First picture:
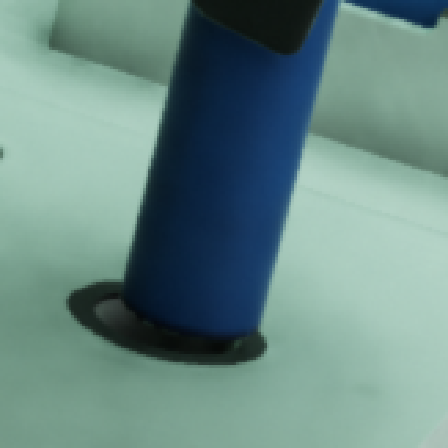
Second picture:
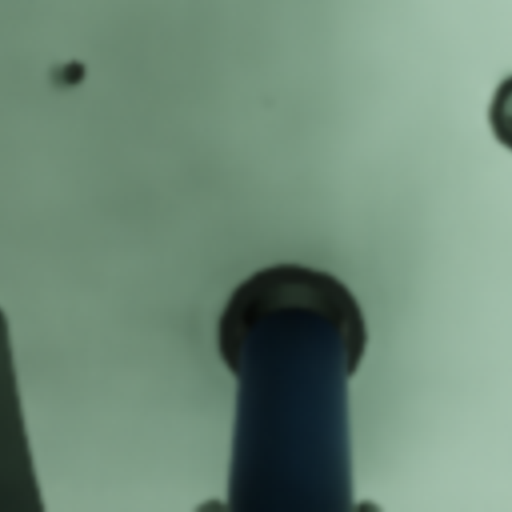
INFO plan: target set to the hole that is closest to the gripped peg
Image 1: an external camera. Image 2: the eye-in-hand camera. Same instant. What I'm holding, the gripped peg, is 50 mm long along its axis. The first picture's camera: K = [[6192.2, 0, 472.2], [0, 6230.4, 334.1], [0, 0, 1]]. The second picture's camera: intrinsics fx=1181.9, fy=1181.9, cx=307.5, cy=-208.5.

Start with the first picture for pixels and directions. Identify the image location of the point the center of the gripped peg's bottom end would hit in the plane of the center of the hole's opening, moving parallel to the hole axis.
(185, 327)
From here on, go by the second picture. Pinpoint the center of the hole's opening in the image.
(292, 335)
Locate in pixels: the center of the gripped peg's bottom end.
(293, 354)
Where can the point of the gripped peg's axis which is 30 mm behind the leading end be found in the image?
(290, 499)
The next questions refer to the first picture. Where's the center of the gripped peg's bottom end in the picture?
(189, 313)
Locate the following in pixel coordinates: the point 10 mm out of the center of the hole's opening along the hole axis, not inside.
(188, 239)
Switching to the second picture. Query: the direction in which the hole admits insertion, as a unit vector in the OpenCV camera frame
[-0.01, -0.13, 0.99]
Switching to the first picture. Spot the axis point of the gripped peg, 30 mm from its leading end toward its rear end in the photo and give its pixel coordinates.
(249, 61)
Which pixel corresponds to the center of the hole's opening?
(168, 322)
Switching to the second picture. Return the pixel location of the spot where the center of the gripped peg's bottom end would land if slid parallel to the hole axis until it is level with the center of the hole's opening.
(293, 348)
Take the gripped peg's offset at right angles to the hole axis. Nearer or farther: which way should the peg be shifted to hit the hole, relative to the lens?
Nearer
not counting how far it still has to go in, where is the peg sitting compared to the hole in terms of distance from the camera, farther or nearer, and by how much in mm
farther, 2 mm
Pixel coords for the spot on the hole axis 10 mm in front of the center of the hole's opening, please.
(292, 377)
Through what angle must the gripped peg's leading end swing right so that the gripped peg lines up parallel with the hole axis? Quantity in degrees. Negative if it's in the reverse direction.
0
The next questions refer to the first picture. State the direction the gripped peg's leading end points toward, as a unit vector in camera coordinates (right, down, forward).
[-0.24, 0.91, 0.35]
